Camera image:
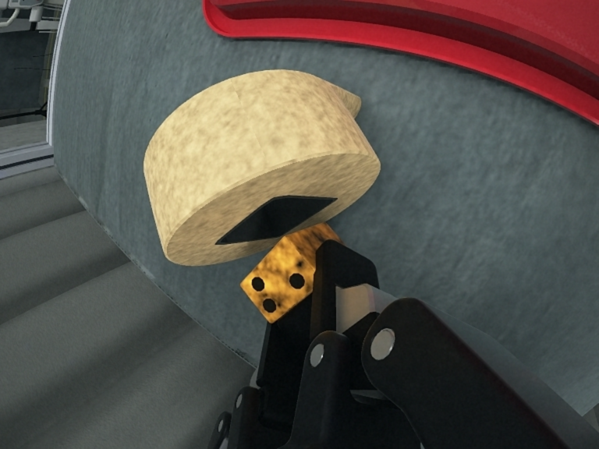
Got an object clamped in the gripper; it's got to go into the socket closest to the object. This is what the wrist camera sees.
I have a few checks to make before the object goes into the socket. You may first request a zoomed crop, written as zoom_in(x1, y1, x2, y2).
zoom_in(110, 80, 360, 330)
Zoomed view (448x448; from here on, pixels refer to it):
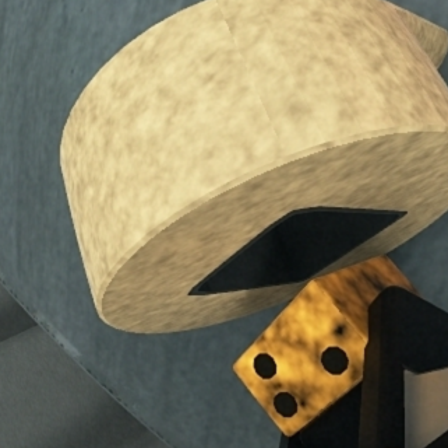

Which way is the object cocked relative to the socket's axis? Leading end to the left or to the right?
left

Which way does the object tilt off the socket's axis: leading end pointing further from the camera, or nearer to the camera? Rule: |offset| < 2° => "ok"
ok

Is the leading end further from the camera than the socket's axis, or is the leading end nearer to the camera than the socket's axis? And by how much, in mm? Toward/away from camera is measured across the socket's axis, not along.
nearer, 1.5 mm

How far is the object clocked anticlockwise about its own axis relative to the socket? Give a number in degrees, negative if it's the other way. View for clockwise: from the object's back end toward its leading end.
-3

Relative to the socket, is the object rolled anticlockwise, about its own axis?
no

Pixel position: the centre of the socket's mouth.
(300, 252)

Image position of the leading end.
(311, 306)

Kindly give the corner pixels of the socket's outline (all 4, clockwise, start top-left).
(189, 294), (295, 210), (402, 214), (303, 279)

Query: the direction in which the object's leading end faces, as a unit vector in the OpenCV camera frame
[-0.64, -0.74, 0.21]

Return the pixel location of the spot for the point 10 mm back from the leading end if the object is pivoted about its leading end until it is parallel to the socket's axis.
(331, 350)

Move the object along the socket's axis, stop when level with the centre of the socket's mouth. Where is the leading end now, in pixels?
(289, 255)

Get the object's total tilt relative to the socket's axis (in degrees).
16°
